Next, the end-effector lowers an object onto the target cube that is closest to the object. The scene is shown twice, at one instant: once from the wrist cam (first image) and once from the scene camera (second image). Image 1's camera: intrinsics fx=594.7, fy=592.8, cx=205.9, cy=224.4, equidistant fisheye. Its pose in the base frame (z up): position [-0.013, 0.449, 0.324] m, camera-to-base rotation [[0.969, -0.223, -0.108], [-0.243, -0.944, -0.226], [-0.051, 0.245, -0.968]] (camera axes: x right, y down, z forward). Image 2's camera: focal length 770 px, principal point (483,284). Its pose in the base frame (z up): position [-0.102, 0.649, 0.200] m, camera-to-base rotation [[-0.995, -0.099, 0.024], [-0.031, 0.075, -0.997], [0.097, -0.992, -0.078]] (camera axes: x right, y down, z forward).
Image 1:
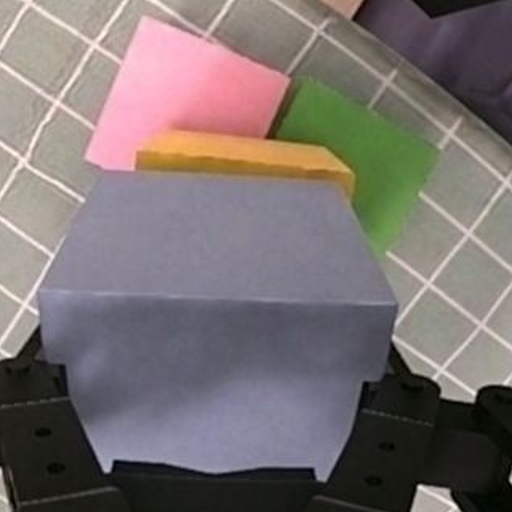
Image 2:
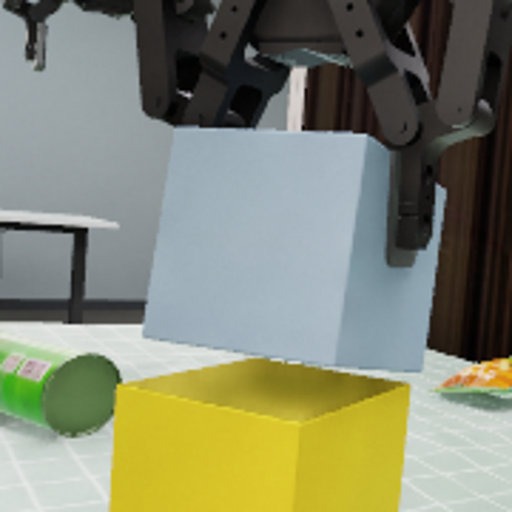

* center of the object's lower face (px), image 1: (216,277)
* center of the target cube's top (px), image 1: (233,267)
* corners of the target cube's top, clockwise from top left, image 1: (134,149), (356,172), (322,372), (122,351)
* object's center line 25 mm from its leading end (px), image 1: (214,322)
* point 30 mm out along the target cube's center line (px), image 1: (233,300)
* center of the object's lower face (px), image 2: (292,358)
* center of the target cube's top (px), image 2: (275,382)
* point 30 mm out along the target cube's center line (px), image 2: (282,296)
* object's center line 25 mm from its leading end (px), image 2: (303,286)
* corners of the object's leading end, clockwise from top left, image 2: (136,341), (262,352), (424,373), (334,368)
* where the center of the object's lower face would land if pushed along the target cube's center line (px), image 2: (290,384)
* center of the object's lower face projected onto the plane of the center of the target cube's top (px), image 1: (217,268)
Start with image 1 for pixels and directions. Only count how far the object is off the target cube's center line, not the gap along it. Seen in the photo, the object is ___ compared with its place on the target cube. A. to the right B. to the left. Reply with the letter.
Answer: B
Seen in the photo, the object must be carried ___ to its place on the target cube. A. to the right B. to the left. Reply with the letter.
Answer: A
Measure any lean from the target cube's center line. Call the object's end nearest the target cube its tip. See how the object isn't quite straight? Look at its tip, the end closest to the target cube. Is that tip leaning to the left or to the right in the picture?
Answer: Left
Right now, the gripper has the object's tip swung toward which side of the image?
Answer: Left
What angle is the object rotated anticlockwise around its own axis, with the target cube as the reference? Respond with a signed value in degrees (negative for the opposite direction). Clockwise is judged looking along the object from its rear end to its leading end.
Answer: 2.8
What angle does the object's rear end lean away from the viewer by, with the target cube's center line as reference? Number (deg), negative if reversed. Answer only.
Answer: 10.1
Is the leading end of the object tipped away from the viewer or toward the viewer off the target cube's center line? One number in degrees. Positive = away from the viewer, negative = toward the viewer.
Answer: -10.1
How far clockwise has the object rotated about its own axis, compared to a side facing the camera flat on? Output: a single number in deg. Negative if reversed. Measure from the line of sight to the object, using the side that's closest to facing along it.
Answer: 1.1
